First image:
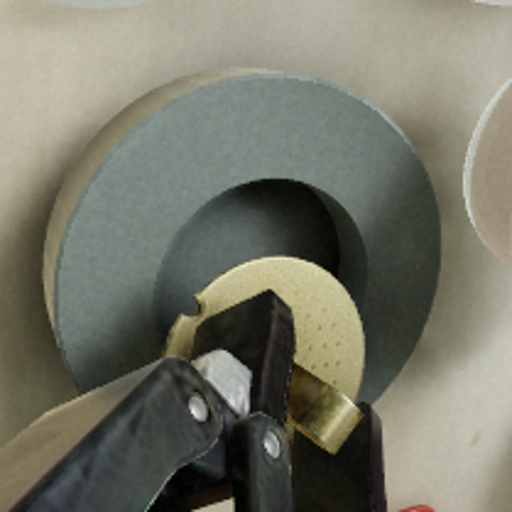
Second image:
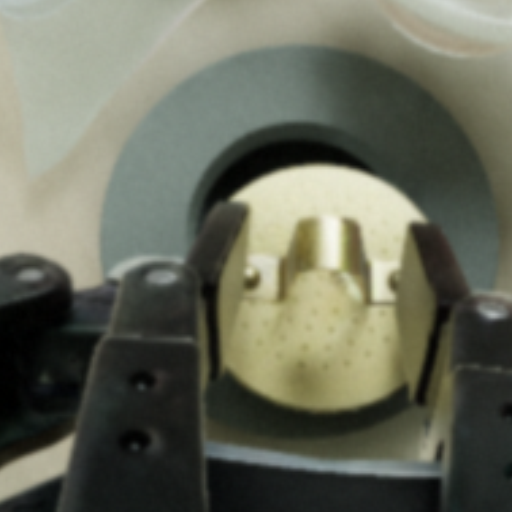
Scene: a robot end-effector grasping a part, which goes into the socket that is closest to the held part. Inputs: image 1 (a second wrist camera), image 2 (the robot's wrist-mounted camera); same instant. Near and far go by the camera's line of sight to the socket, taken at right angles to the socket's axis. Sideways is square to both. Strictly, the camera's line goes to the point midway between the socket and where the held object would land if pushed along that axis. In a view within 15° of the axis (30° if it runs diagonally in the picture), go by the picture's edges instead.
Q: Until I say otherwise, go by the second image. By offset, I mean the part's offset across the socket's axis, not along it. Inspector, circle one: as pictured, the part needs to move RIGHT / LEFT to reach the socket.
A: Left

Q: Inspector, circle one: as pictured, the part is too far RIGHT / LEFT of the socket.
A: Right

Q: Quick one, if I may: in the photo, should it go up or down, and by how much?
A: Up, 14.6 mm

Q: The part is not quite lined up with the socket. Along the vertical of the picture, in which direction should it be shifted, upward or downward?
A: Upward

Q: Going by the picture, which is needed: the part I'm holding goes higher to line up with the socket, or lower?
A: higher

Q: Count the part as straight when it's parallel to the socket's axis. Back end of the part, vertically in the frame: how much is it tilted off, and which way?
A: 13°, up

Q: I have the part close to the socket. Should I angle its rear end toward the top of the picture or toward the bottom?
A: Bottom
